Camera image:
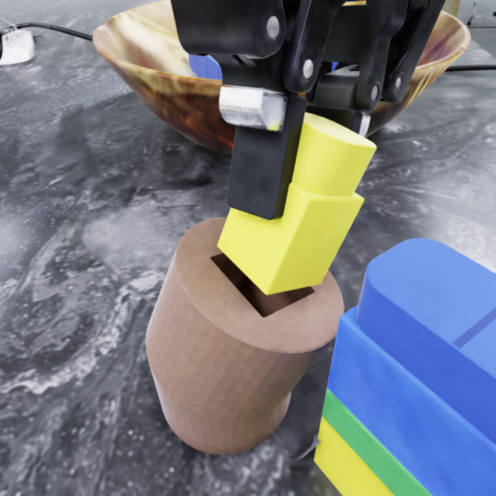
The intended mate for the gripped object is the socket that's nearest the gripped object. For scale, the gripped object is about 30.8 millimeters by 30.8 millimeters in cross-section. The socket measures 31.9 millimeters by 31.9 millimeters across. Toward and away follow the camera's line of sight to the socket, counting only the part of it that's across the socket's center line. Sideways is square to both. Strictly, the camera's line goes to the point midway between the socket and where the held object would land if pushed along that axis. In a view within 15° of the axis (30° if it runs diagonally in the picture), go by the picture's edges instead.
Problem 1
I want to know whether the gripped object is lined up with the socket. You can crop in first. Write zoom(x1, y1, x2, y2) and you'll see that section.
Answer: zoom(160, 140, 430, 410)
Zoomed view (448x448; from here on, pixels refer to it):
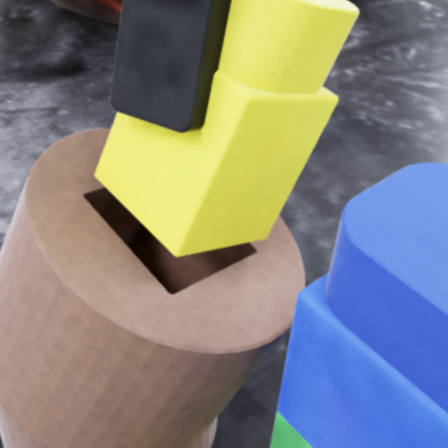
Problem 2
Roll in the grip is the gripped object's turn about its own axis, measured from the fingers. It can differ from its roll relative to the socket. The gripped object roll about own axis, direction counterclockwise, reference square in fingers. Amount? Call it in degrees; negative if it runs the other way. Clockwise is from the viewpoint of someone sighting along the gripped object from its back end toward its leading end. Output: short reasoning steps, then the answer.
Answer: Across its leading end, its midline runs from (141, 171) to (224, 248)
Square in the fingers, that would run from (136, 171) to (229, 247)
So it's rolled about 6° clockwise
So: -6
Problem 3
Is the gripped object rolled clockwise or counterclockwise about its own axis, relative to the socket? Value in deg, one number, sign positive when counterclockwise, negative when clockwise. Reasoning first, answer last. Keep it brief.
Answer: Across its leading end, its midline runs from (141, 171) to (224, 248)
Matched to the socket, that would run from (136, 172) to (229, 246)
So it's rolled about 7° clockwise
So: -7
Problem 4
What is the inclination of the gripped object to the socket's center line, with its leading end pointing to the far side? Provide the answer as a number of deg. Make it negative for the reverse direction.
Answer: -9
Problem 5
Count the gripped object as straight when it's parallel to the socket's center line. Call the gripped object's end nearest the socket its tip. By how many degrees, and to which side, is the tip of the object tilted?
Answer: 5° to the right
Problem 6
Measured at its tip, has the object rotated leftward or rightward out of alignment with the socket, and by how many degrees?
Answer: Rightward, 5°
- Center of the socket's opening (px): (172, 223)
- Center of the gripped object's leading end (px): (180, 207)
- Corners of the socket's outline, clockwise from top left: (81, 194), (173, 165), (258, 251), (171, 295)
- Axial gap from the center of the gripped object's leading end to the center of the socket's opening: 5.1 mm
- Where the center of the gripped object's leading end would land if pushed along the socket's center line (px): (172, 222)
